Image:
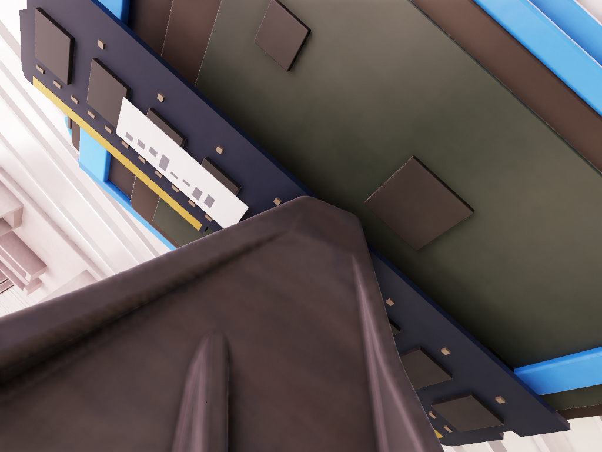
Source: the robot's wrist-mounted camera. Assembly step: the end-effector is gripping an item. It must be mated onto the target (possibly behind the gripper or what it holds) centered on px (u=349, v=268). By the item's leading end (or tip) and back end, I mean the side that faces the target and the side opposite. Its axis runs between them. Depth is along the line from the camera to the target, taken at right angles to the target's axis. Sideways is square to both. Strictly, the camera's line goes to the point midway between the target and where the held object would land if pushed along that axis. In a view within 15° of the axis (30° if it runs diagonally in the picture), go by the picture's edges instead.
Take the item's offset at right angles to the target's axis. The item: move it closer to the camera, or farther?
Farther

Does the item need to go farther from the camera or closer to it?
Farther from the camera, by 2.1 mm.

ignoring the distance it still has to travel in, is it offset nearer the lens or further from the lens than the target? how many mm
nearer the lens, 2.1 mm

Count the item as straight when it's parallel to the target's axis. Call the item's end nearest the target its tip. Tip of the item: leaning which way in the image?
Left

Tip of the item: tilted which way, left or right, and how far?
2° to the left

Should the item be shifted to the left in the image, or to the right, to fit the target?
It should be shifted to the right.

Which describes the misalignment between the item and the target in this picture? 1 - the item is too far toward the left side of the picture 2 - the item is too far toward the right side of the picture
1

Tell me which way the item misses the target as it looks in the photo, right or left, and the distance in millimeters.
Left, 18.8 millimeters

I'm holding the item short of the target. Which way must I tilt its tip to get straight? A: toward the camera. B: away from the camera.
A

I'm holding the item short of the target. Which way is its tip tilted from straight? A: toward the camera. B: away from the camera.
B

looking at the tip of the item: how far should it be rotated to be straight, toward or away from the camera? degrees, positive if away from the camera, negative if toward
-3°
